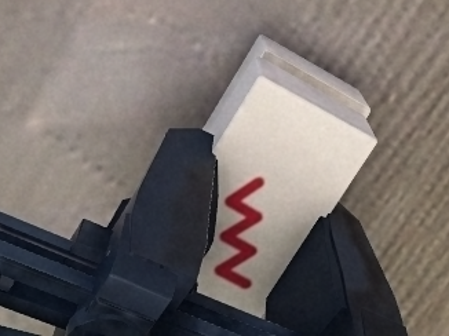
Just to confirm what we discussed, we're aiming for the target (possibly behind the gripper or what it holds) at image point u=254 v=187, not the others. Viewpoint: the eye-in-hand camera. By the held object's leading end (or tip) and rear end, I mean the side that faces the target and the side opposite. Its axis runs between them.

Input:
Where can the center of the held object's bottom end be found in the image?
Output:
(243, 193)

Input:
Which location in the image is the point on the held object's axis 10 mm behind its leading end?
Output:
(245, 213)

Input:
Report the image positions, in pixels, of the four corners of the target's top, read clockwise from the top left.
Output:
(264, 47), (376, 108), (244, 314), (132, 266)

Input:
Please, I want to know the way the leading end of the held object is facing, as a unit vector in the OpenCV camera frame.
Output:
[-0.17, -0.30, 0.94]

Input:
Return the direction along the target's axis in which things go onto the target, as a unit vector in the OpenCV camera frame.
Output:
[-0.19, -0.29, 0.94]

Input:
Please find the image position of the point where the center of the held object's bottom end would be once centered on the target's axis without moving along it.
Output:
(255, 195)

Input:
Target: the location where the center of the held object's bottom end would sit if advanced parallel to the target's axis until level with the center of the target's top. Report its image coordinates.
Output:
(242, 185)

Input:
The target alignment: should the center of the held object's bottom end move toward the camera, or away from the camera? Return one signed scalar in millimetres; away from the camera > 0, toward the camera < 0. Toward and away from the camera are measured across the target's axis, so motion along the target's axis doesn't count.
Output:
1.1

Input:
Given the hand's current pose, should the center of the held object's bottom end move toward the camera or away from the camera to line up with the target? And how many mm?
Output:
Away, 1.1 mm

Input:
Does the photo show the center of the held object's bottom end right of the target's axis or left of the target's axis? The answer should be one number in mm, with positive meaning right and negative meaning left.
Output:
-2.6

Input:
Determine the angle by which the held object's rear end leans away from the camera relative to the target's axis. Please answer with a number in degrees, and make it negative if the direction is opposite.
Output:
0.6

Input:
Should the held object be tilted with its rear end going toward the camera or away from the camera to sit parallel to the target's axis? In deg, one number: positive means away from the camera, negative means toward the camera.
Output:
-0.6
